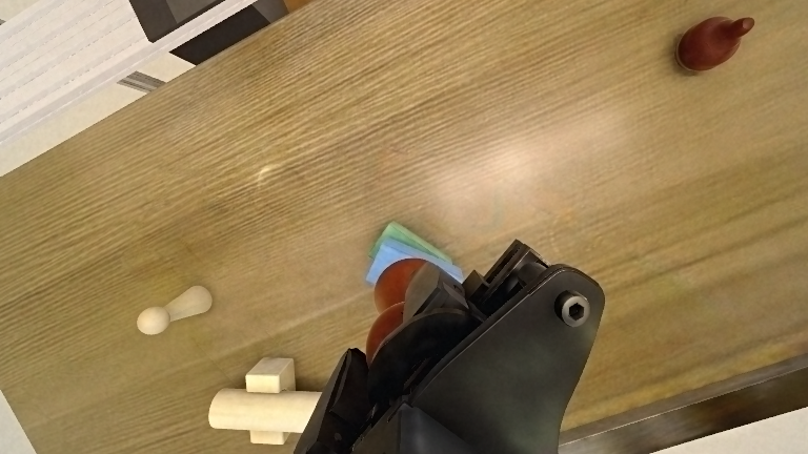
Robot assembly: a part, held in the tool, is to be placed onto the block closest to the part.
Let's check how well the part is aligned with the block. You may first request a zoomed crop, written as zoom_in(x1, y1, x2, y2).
zoom_in(340, 140, 560, 360)
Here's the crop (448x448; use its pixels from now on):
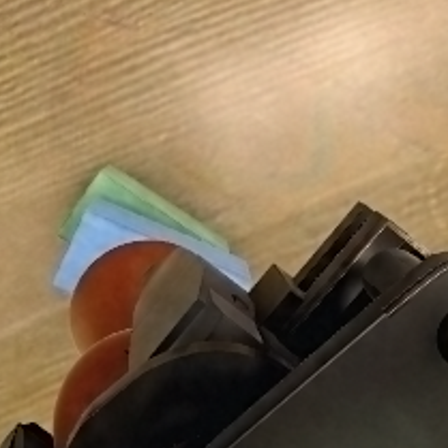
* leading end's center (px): (149, 316)
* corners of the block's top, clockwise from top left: (81, 208), (254, 281), (218, 361), (48, 287)

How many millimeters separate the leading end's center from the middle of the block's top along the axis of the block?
Can't tell exactly at this size: probably 36 to 60 mm. A closer look would help.
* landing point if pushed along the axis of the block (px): (161, 265)

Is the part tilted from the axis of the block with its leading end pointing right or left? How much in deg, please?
left, 4°

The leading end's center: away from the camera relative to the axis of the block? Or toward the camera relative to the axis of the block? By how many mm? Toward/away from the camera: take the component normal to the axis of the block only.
toward, 7 mm
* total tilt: 4°
